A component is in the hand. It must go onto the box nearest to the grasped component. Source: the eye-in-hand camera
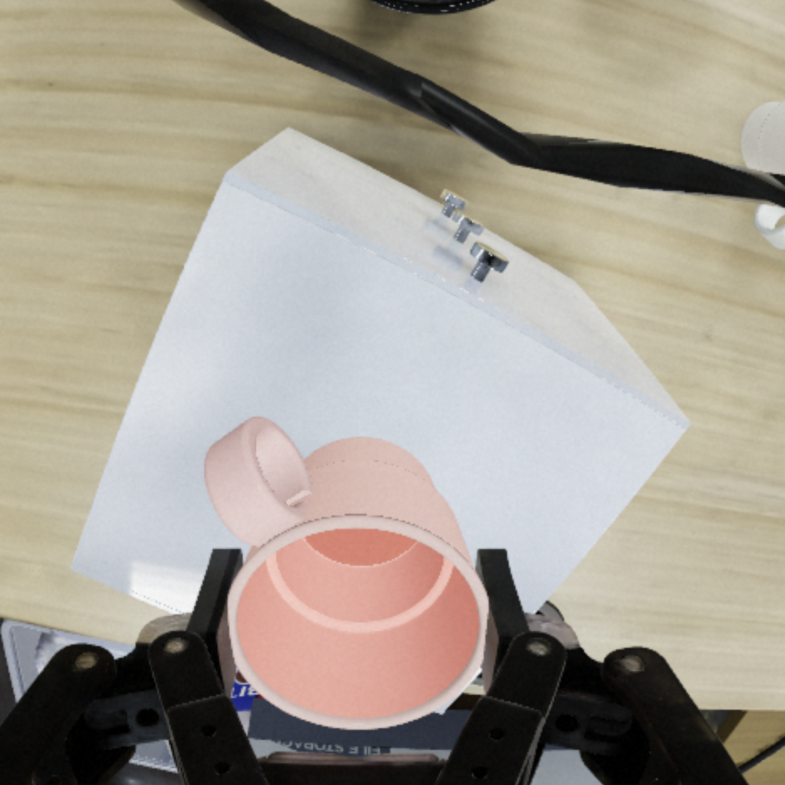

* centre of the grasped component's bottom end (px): (361, 504)
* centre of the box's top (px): (358, 504)
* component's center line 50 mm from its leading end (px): (358, 596)
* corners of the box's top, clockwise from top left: (225, 170), (692, 423), (442, 715), (69, 569)
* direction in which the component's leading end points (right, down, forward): [0.05, -0.41, 0.91]
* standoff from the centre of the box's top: 16.0 mm
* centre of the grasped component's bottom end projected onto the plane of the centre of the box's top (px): (362, 477)
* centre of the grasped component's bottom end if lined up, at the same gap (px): (358, 533)
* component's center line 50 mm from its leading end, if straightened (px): (357, 615)
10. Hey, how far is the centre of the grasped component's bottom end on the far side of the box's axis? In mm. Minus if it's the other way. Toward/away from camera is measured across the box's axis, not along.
-10.9
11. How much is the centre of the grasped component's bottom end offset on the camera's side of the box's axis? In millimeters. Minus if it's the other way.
10.9
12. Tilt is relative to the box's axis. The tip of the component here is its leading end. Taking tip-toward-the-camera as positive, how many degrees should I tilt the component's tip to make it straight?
7 degrees
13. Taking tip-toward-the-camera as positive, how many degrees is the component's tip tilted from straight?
-7 degrees
